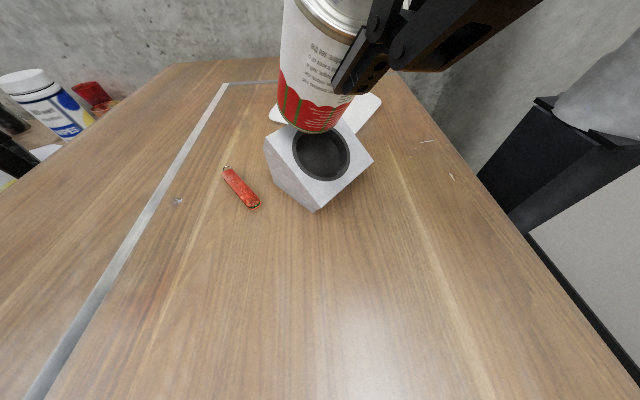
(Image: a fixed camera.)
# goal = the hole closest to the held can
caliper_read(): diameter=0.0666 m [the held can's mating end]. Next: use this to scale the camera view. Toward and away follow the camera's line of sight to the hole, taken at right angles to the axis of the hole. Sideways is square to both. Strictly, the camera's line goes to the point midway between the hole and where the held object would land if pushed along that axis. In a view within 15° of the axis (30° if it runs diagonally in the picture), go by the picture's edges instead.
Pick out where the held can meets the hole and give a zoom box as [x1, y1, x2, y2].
[160, 0, 440, 280]
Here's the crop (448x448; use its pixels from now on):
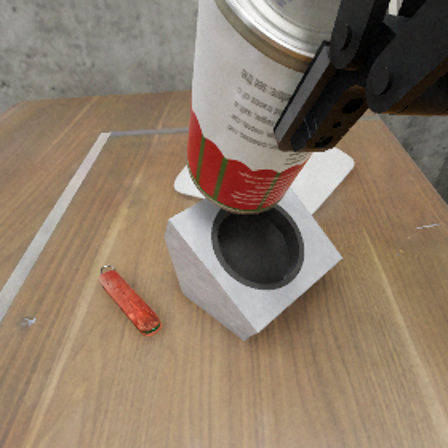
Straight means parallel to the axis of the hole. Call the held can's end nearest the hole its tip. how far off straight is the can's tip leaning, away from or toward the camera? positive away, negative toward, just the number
+7°
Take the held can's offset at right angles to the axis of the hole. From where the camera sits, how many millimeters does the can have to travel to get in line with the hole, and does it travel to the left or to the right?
41.4 mm, to the right
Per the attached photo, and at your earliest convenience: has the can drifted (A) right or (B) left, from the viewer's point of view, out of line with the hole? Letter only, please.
B
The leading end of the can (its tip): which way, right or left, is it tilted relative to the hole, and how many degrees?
Right, 4°
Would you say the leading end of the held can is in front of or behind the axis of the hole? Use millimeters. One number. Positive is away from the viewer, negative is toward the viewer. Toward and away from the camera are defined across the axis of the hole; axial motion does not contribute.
7.0
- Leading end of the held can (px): (240, 164)
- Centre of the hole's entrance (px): (260, 242)
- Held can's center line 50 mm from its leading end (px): (263, 100)
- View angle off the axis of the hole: 34 deg
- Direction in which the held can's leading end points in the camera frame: [-0.27, 0.13, 0.96]
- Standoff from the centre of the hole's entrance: 43.0 mm
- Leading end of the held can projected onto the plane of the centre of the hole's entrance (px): (221, 201)
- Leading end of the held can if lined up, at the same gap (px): (286, 214)
